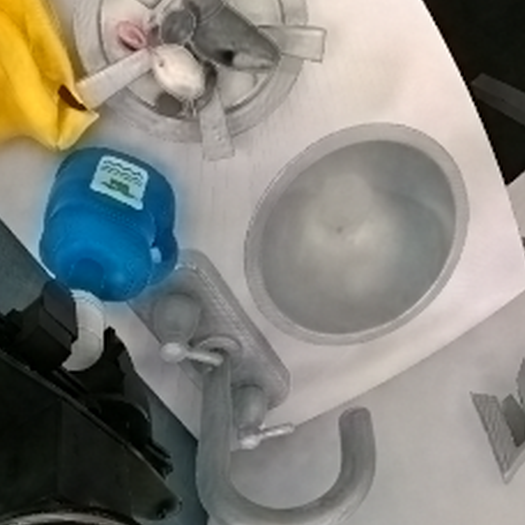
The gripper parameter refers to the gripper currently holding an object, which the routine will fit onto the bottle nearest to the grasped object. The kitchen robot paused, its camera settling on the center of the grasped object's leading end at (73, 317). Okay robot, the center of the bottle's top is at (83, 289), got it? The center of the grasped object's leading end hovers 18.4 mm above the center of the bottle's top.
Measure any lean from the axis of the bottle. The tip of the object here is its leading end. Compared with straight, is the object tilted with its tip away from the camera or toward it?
It's tilted with its tip away from the camera.

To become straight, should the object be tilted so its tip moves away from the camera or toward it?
It should be tilted so its tip moves toward the camera.

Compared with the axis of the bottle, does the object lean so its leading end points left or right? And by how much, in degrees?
Left, 11°
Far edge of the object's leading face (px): (65, 343)
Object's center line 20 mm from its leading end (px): (75, 343)
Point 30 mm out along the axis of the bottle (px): (67, 333)
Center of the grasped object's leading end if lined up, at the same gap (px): (74, 315)
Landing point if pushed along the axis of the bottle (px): (82, 290)
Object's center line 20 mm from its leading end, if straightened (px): (61, 349)
